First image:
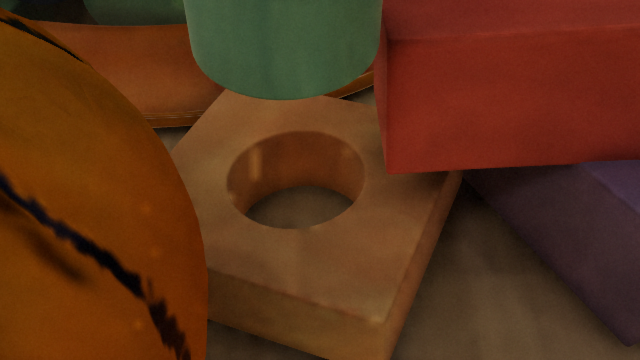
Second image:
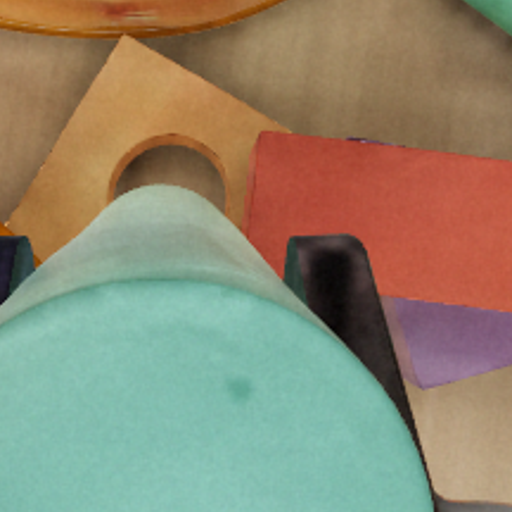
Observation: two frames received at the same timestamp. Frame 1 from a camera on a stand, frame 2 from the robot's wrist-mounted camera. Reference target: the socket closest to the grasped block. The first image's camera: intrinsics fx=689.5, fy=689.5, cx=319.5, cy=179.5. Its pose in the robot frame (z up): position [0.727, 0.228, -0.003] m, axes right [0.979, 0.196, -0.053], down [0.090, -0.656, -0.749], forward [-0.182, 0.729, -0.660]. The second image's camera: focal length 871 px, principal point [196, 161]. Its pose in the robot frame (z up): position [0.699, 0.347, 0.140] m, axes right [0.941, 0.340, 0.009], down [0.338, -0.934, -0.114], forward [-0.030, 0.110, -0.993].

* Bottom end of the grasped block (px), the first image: [285, 41]
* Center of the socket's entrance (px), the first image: [297, 176]
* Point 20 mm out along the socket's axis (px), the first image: [291, 116]
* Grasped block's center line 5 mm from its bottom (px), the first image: [284, 20]
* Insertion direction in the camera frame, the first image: [0.05, 0.75, 0.66]
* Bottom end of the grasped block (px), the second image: [161, 261]
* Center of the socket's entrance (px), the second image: [169, 198]
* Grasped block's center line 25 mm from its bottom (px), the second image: [160, 275]
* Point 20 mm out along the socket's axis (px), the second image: [167, 193]
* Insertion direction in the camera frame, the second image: [-0.01, 0.11, 0.99]
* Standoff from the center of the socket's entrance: 52.0 mm
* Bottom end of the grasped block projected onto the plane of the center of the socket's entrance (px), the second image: [166, 261]
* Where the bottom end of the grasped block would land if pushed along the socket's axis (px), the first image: [303, 225]
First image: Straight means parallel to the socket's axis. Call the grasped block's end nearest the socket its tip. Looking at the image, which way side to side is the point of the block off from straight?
Left
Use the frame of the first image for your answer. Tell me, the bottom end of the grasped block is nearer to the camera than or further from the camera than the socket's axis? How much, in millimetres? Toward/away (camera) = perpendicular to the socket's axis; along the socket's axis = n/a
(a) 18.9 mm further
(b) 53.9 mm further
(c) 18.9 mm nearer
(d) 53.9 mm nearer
c
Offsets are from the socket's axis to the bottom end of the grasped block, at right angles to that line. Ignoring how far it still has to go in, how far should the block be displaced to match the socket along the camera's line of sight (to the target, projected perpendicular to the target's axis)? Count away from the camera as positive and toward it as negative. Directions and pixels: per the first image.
+18.9 mm
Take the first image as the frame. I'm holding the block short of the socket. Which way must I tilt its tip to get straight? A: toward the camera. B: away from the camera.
A
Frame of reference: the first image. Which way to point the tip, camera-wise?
Toward the camera.
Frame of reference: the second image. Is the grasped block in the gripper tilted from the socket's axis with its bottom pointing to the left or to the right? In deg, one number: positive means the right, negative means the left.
-2
